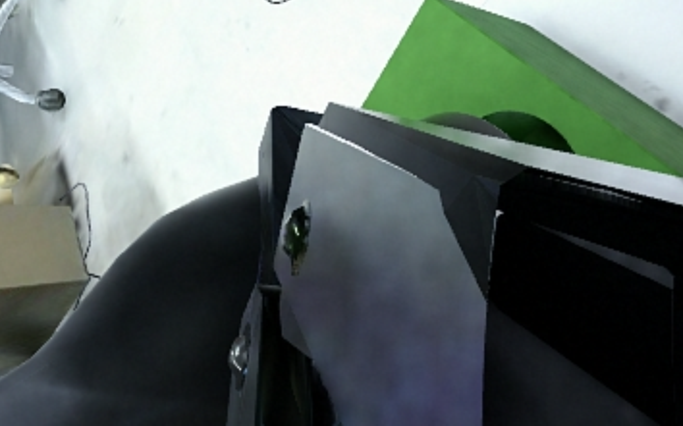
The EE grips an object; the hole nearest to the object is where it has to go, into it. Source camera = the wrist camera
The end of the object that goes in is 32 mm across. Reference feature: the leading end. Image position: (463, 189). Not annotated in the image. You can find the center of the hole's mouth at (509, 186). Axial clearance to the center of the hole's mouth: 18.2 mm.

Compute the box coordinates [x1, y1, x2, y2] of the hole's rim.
[445, 110, 585, 266]

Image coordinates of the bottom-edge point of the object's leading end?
(479, 268)

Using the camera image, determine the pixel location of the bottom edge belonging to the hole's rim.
(515, 266)

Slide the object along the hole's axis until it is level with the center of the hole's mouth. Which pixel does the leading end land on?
(510, 189)

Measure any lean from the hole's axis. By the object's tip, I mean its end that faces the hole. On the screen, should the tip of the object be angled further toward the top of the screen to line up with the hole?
No

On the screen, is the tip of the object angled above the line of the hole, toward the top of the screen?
Yes

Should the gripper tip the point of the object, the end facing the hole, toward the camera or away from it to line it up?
Toward the camera
